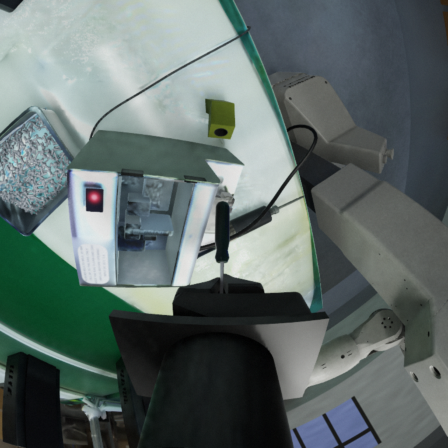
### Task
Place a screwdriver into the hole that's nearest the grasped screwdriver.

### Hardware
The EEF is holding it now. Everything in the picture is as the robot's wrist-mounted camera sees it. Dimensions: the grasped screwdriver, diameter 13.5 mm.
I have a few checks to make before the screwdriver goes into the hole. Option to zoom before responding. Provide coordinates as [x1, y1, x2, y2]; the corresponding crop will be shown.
[150, 110, 330, 290]
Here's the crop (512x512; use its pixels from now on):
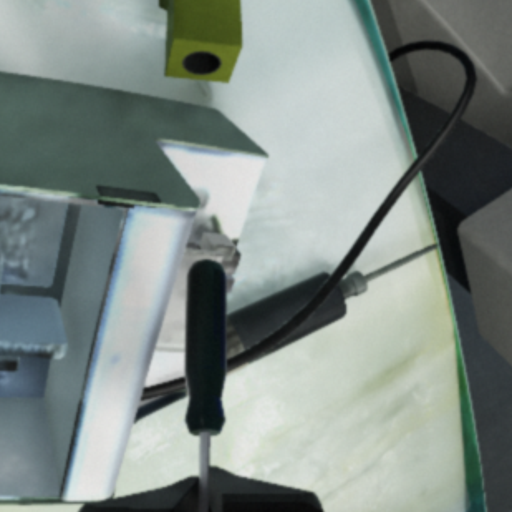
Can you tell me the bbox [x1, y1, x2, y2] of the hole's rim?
[184, 52, 219, 73]
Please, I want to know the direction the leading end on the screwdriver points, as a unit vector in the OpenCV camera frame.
[0.01, -0.91, 0.40]
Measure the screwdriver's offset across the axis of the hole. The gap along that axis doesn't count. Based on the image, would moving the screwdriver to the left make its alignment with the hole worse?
No
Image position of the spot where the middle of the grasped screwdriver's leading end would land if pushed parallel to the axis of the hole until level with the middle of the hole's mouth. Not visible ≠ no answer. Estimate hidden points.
[205, 63]
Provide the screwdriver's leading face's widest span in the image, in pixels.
34 px
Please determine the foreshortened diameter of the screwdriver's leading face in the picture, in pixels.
16 px
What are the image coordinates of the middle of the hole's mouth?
[201, 63]
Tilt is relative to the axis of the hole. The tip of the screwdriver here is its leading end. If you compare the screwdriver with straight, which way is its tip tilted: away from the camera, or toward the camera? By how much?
Away from the camera, 9 degrees
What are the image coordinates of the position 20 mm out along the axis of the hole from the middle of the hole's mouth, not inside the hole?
[201, 103]
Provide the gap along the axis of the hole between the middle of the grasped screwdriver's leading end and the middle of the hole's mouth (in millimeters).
87 mm
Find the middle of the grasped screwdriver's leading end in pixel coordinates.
[206, 264]
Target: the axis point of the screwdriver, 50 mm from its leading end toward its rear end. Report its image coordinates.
[205, 402]
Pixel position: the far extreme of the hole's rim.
[201, 73]
